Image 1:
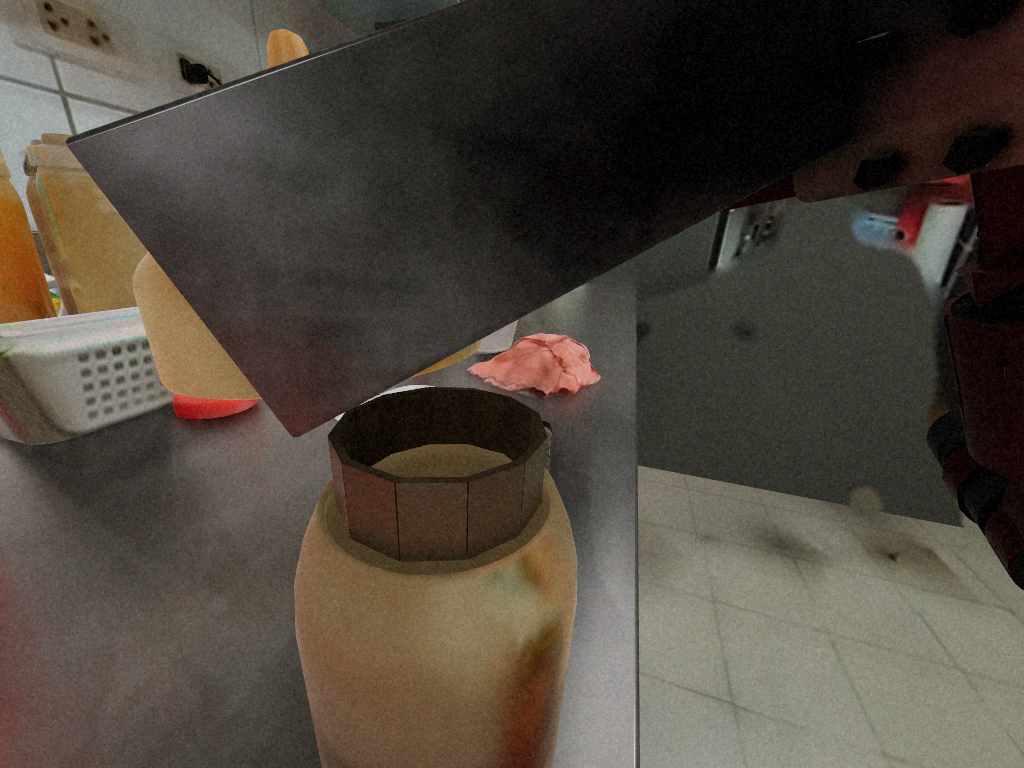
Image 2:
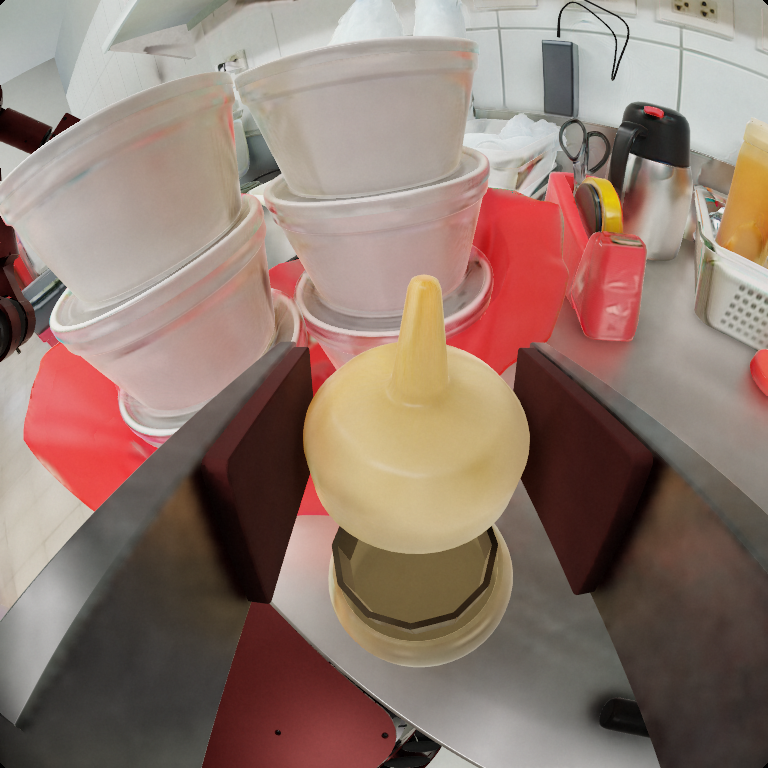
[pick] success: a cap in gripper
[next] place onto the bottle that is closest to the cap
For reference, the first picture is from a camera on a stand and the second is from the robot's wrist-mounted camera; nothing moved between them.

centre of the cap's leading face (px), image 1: (344, 358)
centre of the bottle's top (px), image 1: (442, 423)
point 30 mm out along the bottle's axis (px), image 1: (441, 240)
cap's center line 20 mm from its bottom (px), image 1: (318, 217)
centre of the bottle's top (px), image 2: (413, 546)
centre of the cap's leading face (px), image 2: (414, 460)
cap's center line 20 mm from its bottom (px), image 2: (419, 392)
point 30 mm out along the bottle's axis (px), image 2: (398, 486)
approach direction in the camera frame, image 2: [0.14, 0.67, 0.73]
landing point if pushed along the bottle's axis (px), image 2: (418, 487)
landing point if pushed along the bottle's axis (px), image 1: (351, 430)
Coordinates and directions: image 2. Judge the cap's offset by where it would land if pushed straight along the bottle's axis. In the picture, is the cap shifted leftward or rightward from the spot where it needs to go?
It's shifted rightward.
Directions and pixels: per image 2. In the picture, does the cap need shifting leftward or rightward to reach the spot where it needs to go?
It needs shifting leftward.
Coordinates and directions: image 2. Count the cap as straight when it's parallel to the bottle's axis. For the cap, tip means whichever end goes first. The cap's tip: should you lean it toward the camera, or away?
away
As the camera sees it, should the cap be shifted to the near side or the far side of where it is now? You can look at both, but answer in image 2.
the near side
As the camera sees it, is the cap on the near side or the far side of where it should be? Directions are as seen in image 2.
the far side
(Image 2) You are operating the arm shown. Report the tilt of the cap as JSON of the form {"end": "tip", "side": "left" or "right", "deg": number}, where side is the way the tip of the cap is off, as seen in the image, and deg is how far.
{"end": "tip", "side": "left", "deg": 7}
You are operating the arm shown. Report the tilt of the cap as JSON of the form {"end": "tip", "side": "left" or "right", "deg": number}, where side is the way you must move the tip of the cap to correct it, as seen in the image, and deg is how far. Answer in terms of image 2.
{"end": "tip", "side": "right", "deg": 7}
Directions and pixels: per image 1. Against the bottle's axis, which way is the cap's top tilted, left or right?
left
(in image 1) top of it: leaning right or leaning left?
left
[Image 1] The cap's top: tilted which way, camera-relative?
Away from the camera.
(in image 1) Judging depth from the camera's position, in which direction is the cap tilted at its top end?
Away from the camera's position
